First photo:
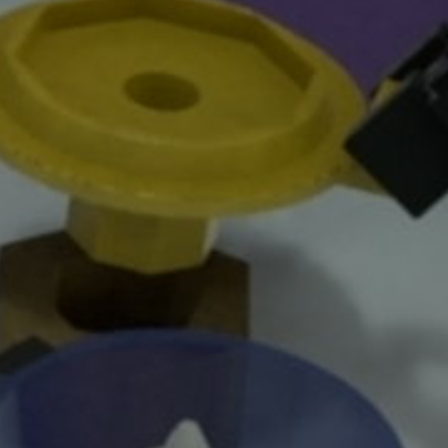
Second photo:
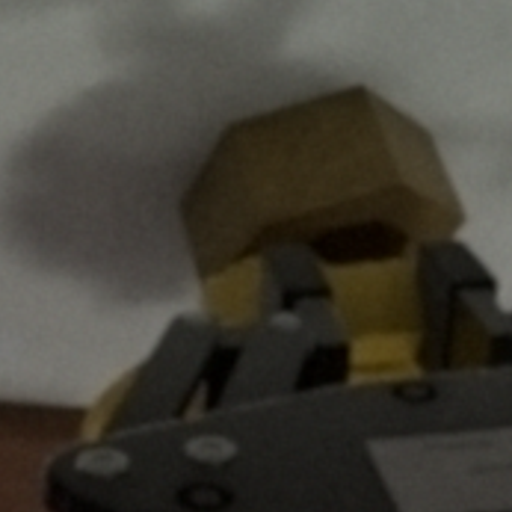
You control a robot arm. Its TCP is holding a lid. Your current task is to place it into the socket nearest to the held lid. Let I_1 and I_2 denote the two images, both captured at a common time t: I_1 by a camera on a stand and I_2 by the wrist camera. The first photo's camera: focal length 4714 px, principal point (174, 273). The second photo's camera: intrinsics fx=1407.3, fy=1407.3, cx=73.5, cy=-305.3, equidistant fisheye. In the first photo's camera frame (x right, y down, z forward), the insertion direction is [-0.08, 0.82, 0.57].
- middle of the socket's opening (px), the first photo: (123, 294)
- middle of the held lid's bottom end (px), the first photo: (140, 234)
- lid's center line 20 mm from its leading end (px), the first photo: (155, 131)
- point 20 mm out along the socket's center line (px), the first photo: (132, 194)
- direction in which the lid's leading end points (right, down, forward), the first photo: [-0.13, 0.85, 0.51]
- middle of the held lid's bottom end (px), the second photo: (266, 292)
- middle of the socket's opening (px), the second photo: (338, 263)
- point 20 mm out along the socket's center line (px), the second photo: (371, 357)
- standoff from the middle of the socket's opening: 2.9 mm
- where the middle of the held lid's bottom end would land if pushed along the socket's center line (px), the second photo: (262, 278)
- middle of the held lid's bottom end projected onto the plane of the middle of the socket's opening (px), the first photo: (139, 248)
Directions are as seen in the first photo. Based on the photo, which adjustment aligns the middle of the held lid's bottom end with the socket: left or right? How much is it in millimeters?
left, 2.0 mm
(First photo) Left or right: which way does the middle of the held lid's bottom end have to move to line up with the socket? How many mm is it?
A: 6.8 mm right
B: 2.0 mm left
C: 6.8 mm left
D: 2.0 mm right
B
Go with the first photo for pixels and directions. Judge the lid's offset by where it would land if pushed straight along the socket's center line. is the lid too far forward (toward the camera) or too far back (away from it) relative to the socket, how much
too far back, 13.8 mm
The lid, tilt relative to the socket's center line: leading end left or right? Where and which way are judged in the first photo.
left
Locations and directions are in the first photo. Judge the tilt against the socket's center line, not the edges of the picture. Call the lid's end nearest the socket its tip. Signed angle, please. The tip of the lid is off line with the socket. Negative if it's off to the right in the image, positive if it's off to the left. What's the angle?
3°
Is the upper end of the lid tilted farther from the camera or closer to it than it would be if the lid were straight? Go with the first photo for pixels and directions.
farther
